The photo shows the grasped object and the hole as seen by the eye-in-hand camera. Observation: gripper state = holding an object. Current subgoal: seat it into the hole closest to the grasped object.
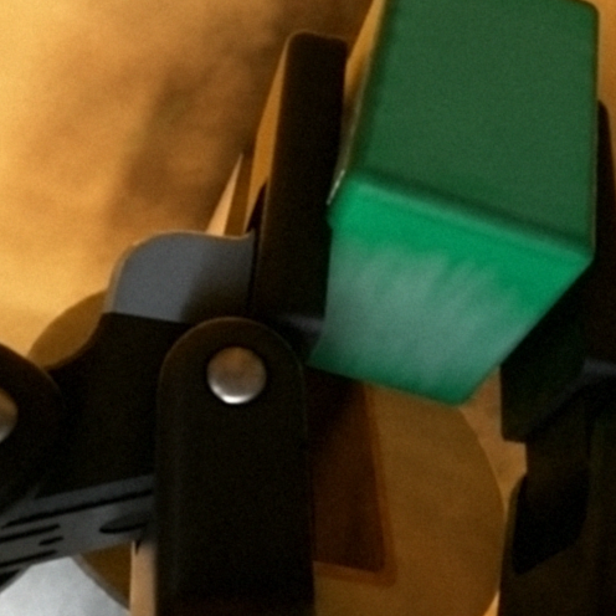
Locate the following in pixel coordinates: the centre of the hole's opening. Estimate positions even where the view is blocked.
(284,439)

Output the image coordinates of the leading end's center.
(388,257)

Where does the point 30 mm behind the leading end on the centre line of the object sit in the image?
(472,113)

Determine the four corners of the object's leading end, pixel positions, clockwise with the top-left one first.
(323,120), (489,176), (462,414), (261,357)

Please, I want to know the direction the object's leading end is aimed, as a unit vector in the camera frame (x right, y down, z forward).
[-0.36, 0.55, 0.75]

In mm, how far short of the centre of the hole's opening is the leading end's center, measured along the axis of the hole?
34.9 mm

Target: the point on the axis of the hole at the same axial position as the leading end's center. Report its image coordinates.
(386,257)

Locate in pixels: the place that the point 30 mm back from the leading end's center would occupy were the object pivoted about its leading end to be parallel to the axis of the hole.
(496,64)

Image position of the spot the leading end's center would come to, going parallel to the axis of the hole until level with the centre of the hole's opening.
(286,438)

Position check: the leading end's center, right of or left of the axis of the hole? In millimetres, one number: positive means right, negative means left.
+0.2

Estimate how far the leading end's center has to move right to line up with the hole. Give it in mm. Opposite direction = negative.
-0.2

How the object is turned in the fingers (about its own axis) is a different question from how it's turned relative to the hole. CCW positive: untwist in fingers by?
+7.3°

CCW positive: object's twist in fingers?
-7.3°

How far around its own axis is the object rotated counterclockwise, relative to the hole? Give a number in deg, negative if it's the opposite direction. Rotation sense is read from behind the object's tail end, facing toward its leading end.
-6.5

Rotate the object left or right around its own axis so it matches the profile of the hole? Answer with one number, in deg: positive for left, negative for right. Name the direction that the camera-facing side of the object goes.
-6.5

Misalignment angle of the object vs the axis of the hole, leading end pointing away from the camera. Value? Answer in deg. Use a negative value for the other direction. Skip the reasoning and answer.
+23.8

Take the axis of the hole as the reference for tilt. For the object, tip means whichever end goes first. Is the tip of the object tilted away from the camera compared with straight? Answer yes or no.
yes
